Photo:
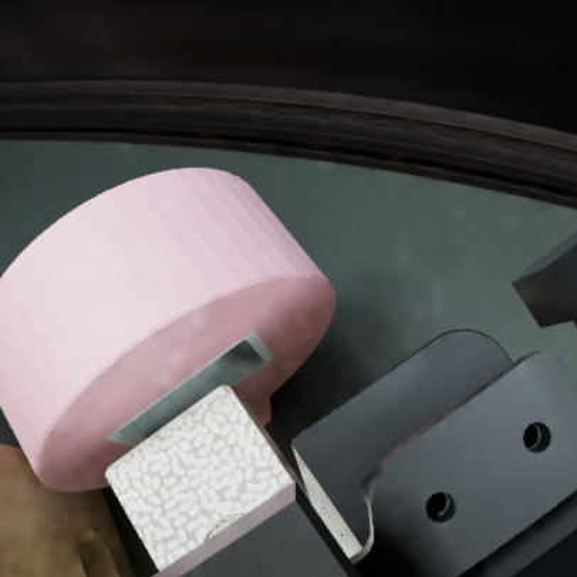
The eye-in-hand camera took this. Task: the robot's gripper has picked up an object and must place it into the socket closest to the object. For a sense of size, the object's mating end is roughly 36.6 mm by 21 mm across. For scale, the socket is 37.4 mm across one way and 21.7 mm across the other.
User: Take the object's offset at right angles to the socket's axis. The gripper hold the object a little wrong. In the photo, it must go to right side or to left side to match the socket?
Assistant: Right side
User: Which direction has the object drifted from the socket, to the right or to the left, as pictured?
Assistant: It has drifted to the left.
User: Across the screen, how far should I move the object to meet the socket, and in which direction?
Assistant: 8.7 mm to the right
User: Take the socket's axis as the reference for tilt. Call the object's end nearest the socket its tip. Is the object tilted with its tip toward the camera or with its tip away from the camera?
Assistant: It's tilted 5° with its tip away from the camera.
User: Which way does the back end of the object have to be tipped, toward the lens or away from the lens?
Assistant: Away from the lens
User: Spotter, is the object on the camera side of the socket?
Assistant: No
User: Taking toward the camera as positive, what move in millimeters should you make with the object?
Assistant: 3.6 mm
